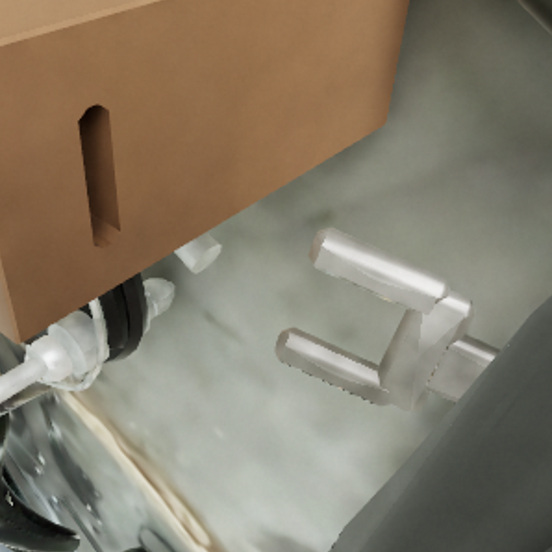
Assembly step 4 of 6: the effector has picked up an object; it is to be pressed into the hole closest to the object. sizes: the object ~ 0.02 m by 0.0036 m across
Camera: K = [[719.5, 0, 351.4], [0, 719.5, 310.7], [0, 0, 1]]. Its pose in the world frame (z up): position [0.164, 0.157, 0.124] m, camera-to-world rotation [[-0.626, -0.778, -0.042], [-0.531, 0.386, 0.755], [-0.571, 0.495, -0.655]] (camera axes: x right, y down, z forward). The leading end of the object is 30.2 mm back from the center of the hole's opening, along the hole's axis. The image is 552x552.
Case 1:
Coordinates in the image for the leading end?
(294, 294)

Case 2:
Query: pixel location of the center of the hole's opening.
(101, 181)

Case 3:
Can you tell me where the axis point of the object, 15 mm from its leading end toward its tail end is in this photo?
(411, 347)

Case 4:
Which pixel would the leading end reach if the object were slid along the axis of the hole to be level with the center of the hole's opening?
(115, 186)

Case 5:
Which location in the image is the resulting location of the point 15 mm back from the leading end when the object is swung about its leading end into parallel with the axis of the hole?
(401, 358)

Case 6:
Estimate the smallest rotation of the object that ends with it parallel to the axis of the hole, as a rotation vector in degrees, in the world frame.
[-9, 15, 9]

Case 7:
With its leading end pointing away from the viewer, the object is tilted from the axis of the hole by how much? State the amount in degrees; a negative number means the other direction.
-19

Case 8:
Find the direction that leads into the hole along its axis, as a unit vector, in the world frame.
[0.86, 0.51, 0.00]

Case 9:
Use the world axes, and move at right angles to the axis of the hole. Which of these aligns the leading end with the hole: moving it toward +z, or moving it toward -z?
+z

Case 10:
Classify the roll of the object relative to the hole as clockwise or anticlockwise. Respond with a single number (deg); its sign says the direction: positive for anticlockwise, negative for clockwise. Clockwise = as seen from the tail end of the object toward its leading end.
-8

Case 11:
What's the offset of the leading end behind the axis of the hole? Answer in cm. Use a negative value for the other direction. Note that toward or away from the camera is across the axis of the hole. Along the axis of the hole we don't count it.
0.28
